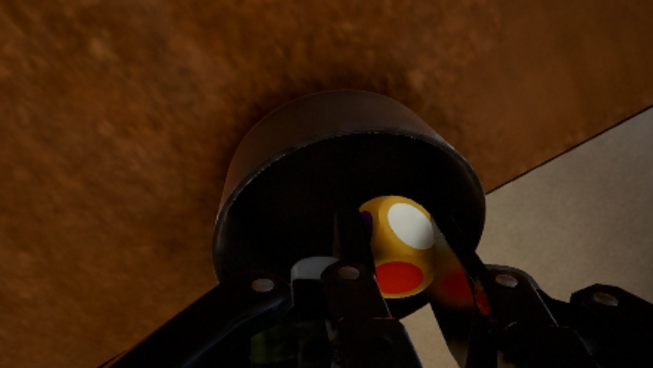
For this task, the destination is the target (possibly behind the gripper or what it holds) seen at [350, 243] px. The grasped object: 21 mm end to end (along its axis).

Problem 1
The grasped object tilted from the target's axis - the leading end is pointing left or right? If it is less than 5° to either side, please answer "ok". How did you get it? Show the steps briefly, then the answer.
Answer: Leading end at (388, 217)
20 mm back along its center line: (395, 274)
If it were straight, that would be at (406, 263)
The difference has a component of 13.5 px left
At about 3.73 px/mm, that's 13.5 / 3.73 = 3.6 mm
Its rear end leans asin(3.6 / 20) = 10° that way, so its leading end points right
Final answer: Right

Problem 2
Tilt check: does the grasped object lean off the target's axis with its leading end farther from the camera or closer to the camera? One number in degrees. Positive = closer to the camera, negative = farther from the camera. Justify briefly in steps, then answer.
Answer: If it were straight, the grasped object would be seen about 40° from end-on
It's seen about 50° from end-on
Its rear end leans 50 - 40 = 10° farther from the camera, so its leading end points closer to the camera
Final answer: 10

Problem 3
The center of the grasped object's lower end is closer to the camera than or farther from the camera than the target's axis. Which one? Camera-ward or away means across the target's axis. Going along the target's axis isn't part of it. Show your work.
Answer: Leading end at (388, 217), target at (350, 243)
Gap along the axis ≈ 2.4 mm
Pushed straight in, it lands at (386, 212)
Its miss has a component of 17.7 px closer to the camera
Scale that way ≈ 2.52 px/mm
Offset = 17.7 / 2.52 = 7.0 mm
Final answer: Closer
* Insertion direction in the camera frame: [-0.10, -0.52, 0.85]
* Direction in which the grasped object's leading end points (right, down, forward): [0.03, -0.69, 0.73]
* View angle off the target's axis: 41°
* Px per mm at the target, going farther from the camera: 2.5
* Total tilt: 14°
